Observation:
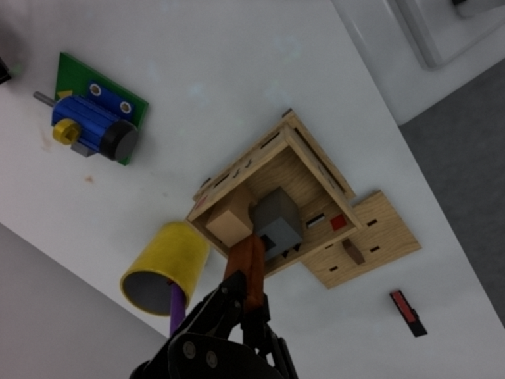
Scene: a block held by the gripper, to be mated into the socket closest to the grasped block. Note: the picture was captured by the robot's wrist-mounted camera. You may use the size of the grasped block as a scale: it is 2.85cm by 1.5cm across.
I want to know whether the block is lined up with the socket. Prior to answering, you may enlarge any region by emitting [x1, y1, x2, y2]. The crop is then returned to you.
[200, 190, 310, 300]
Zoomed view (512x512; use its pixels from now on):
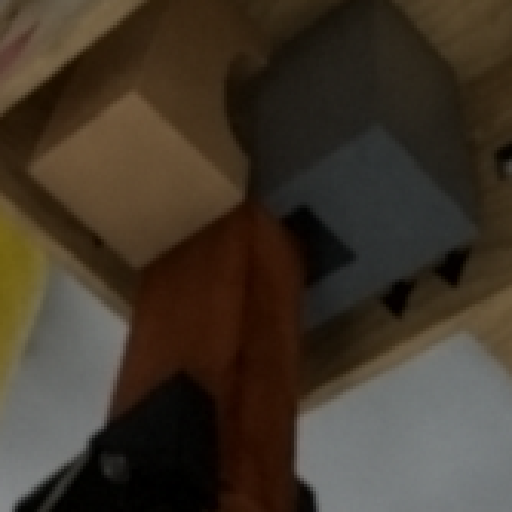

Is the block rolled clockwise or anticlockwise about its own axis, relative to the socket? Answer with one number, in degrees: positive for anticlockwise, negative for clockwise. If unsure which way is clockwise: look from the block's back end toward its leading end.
-1

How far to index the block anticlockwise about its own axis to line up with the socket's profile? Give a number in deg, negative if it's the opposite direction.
1

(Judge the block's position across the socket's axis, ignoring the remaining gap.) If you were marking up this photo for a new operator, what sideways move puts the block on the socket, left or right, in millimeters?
Right, 9.4 mm

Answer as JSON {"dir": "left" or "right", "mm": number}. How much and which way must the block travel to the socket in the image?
{"dir": "right", "mm": 9.4}

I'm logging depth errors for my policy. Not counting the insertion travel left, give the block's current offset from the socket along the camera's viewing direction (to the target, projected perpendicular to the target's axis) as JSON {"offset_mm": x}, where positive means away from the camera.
{"offset_mm": -1.8}

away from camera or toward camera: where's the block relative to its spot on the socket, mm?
toward camera, 1.8 mm

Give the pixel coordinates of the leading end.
(223, 256)

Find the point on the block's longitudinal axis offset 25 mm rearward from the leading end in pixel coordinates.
(208, 358)

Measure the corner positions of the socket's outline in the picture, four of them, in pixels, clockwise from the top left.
(187, 276), (304, 203), (359, 257), (242, 326)

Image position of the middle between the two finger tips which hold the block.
(203, 460)

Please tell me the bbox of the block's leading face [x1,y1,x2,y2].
[141, 193, 307, 314]

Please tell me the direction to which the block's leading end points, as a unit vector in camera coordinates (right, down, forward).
[0.08, -0.45, 0.89]

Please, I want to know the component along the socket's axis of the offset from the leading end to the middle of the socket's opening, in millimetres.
1.1 mm

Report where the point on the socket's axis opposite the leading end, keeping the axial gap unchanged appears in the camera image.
(271, 271)

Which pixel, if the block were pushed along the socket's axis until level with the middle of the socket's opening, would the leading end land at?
(223, 252)

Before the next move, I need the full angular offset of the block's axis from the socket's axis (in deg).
2°
